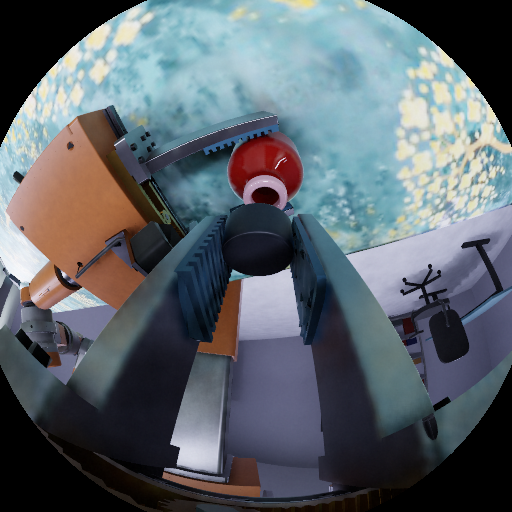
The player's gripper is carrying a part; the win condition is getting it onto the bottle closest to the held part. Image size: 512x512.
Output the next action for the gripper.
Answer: Move the part 2.3 mm right and 3.0 mm away from the camera. Then push it straight on.
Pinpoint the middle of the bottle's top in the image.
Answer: (264, 200)
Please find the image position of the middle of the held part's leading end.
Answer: (258, 229)
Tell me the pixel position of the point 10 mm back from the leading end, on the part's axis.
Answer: (257, 249)
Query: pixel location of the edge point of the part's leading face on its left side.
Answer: (225, 228)
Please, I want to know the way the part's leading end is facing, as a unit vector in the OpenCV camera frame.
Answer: [0.04, -0.78, 0.62]
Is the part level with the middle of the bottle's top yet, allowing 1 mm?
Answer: No
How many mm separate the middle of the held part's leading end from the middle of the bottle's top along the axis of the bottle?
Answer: 23.6 mm
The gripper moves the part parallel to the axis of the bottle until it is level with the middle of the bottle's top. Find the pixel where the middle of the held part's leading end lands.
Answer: (260, 194)
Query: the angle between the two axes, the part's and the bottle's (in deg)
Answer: 1 deg
